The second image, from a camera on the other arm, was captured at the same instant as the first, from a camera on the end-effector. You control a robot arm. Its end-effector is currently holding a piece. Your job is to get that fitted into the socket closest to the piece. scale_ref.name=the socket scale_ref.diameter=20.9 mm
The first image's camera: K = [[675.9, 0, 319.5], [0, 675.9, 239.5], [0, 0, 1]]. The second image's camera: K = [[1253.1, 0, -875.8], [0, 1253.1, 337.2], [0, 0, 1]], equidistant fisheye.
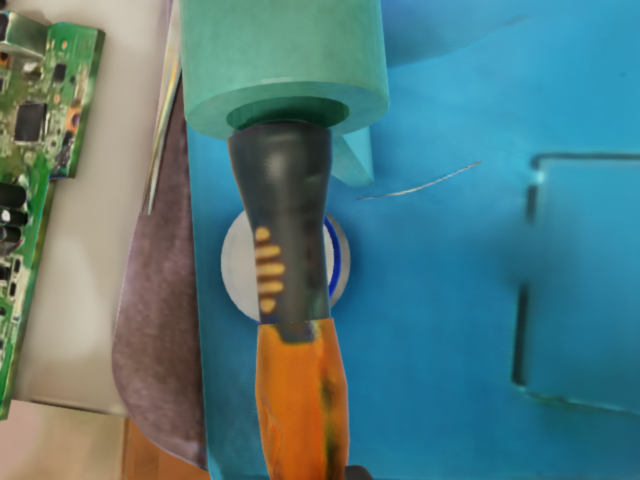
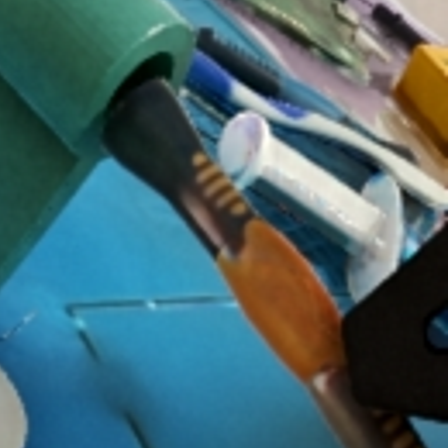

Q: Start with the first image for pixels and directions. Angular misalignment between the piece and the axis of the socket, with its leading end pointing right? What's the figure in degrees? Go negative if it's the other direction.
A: -1
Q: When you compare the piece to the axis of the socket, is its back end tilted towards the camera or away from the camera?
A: away
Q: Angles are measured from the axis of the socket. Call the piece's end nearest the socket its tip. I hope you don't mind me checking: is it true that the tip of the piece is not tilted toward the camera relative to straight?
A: No
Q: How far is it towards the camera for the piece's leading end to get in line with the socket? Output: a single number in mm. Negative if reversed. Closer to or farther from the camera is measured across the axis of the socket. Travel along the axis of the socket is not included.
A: 3.2
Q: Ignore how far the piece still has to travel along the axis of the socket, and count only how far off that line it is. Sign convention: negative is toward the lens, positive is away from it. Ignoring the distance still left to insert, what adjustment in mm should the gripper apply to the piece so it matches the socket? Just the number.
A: -3.2
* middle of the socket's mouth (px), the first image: (288, 117)
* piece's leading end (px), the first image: (279, 127)
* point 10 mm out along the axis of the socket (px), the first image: (292, 175)
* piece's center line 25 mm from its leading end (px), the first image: (291, 271)
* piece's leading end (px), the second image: (127, 107)
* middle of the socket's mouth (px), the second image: (138, 95)
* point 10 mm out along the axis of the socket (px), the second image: (172, 131)
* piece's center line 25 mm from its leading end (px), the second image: (210, 205)
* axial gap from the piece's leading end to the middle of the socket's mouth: 0.7 mm
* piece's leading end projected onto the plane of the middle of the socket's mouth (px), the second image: (125, 105)
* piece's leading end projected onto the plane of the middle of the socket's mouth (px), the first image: (278, 123)
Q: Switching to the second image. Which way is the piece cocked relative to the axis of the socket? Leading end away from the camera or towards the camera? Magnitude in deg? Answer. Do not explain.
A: 1 degree towards
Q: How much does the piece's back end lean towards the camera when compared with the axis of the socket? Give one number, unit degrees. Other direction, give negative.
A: -1
